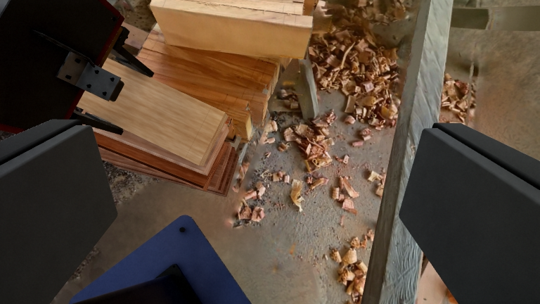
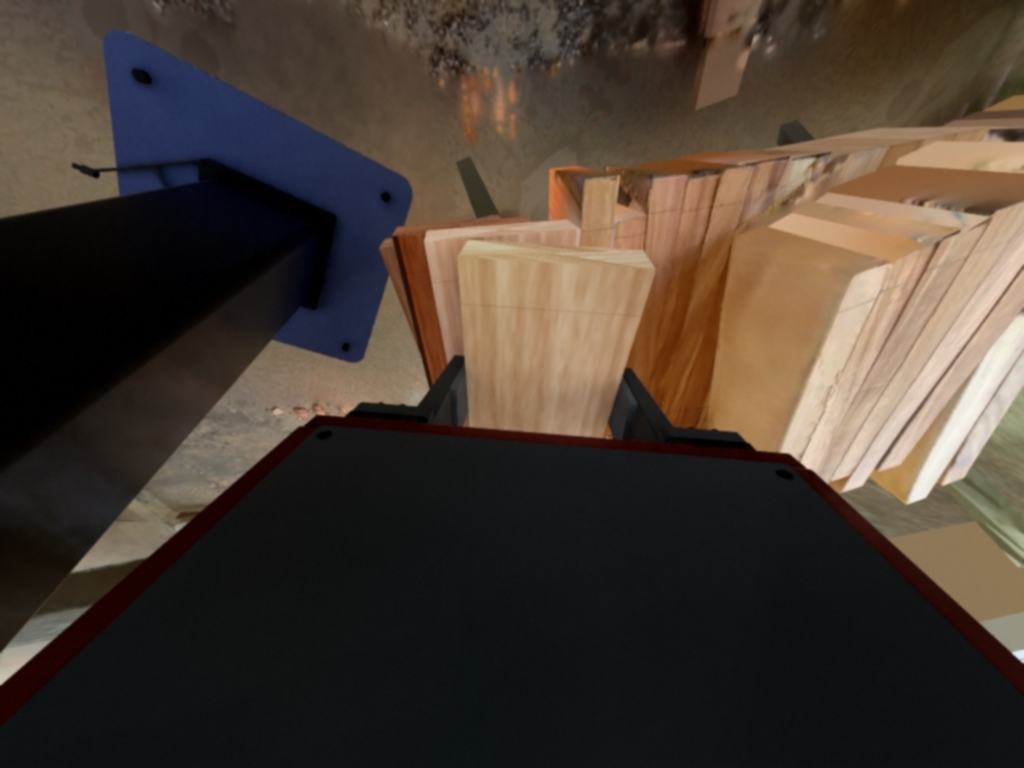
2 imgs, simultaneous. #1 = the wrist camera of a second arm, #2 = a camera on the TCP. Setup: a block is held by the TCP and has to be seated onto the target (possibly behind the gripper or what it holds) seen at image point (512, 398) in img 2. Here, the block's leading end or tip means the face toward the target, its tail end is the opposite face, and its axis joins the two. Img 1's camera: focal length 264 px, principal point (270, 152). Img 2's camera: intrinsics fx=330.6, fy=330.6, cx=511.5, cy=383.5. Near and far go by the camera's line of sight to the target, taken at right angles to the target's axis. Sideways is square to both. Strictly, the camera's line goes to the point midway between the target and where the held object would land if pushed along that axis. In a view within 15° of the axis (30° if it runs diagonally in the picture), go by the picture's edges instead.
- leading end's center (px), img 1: (151, 110)
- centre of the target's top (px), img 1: (151, 122)
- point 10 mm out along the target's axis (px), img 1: (148, 119)
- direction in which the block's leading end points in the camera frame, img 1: [0.03, 0.10, 0.99]
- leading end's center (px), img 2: (535, 411)
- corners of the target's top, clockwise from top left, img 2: (423, 241), (581, 228), (561, 483), (472, 496)
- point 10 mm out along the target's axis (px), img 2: (515, 408)
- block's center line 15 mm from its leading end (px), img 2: (535, 429)
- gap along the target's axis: 15 mm
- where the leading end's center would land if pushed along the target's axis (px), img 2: (531, 395)
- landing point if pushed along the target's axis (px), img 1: (155, 115)
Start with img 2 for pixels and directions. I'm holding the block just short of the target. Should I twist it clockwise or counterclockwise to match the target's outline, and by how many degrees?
Counterclockwise, 4 degrees.
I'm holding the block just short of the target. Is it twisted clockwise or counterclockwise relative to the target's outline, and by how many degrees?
Clockwise, 4 degrees.
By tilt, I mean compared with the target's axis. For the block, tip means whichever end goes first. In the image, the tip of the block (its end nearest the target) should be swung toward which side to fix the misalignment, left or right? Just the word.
left
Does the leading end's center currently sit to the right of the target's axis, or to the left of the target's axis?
right
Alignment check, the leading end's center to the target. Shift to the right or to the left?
left
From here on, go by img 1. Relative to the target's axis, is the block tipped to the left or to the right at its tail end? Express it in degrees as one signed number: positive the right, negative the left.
-11
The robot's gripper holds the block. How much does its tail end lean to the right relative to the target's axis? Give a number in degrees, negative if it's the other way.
-11
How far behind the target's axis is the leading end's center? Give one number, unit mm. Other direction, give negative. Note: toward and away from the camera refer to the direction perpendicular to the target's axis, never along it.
5
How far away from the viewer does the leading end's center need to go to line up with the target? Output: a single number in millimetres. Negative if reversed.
-5
